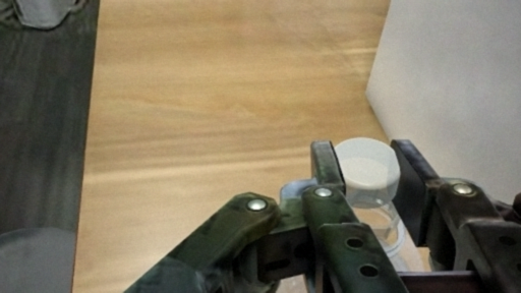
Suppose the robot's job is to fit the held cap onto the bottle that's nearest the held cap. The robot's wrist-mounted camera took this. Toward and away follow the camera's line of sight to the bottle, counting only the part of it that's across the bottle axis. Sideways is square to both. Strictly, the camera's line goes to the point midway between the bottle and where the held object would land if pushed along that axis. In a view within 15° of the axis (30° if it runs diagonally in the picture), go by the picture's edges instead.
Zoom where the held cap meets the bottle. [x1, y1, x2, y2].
[260, 110, 430, 280]
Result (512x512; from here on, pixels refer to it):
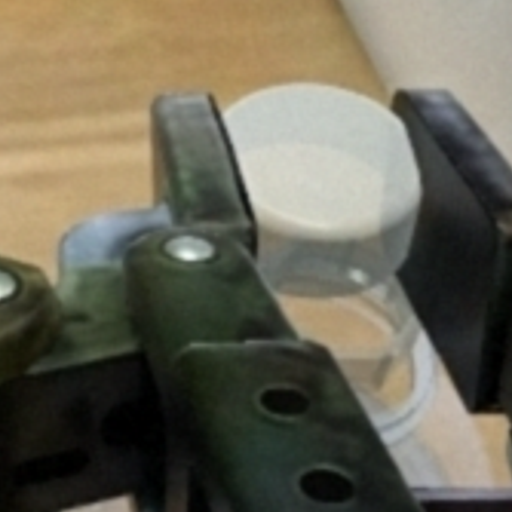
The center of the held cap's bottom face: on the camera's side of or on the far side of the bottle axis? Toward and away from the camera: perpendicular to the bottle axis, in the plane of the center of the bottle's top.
far side
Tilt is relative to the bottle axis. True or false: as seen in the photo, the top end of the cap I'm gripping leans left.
True
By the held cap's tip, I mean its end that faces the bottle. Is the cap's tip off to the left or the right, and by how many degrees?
The right, 6.1°
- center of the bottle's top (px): (343, 292)
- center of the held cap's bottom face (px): (304, 216)
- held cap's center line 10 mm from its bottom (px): (314, 158)
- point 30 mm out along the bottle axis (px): (410, 123)
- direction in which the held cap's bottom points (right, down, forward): [0.04, 0.73, 0.68]
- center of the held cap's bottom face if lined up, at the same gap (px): (357, 258)
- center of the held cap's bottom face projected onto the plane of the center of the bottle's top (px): (293, 251)
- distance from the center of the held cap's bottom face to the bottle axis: 8.0 mm
